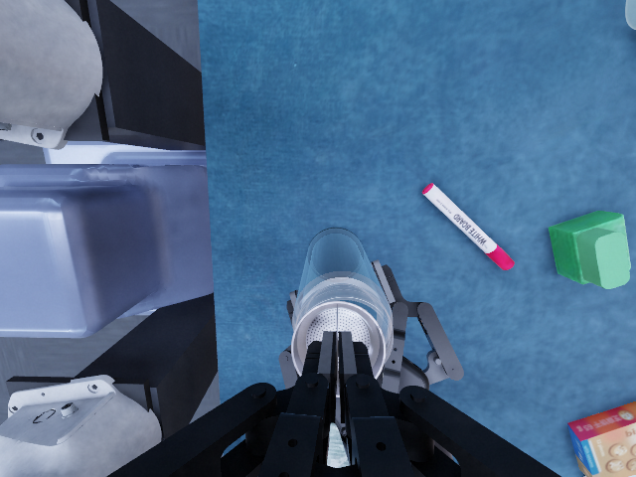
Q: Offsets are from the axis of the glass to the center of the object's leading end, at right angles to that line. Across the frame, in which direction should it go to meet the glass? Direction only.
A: right

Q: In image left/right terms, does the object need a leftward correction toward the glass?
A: No

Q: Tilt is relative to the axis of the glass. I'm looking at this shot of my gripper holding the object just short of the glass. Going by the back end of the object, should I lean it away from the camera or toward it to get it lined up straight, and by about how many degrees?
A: Away from the camera, 16°

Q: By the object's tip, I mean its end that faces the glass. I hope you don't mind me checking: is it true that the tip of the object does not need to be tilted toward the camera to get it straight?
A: No

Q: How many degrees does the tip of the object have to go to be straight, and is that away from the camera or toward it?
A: 16°, toward the camera

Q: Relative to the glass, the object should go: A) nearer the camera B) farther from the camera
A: B

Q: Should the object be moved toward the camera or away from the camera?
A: away from the camera

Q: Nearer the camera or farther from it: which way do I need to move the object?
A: Farther from it.
